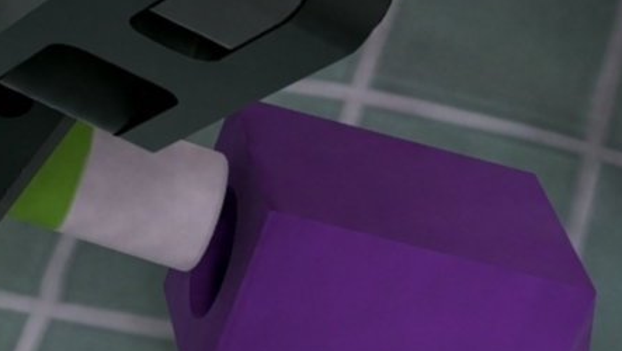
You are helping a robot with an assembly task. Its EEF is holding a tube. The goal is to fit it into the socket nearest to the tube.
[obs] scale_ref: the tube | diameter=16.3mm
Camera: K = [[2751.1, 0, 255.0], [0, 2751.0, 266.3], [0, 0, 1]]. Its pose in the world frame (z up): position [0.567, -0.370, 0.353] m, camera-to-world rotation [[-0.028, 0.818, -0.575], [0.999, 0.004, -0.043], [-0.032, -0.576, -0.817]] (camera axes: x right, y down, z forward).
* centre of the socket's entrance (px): x=212, y=252
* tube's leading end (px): x=207, y=213
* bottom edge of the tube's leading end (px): x=189, y=273
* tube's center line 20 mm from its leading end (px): x=64, y=167
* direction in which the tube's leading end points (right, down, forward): [0.93, 0.29, 0.23]
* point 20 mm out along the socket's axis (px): x=70, y=217
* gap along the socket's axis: 3.0 mm
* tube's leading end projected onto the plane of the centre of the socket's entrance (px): x=229, y=219
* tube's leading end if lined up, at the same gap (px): x=191, y=246
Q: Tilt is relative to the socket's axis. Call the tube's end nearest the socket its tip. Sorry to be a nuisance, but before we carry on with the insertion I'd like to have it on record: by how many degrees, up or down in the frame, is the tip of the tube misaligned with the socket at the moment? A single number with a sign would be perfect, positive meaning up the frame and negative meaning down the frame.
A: -3.7°
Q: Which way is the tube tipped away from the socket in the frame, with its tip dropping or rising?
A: dropping
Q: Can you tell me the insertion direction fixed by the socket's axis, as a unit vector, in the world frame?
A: [0.00, 0.92, -0.39]
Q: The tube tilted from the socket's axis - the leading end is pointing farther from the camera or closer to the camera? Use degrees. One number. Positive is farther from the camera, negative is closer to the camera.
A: -3.1
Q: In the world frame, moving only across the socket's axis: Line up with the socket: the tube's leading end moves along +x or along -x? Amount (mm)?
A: +x, 1.3 mm
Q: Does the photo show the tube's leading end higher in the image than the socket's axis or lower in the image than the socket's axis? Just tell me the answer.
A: higher
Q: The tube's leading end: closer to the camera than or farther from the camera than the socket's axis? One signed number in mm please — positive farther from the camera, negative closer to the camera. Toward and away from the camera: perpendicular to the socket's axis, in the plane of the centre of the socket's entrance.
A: -4.2
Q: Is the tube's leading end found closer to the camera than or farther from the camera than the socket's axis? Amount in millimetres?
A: closer, 4.2 mm
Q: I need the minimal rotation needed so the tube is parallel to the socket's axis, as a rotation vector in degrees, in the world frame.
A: [0, 2, 4]
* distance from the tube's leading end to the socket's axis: 6.3 mm
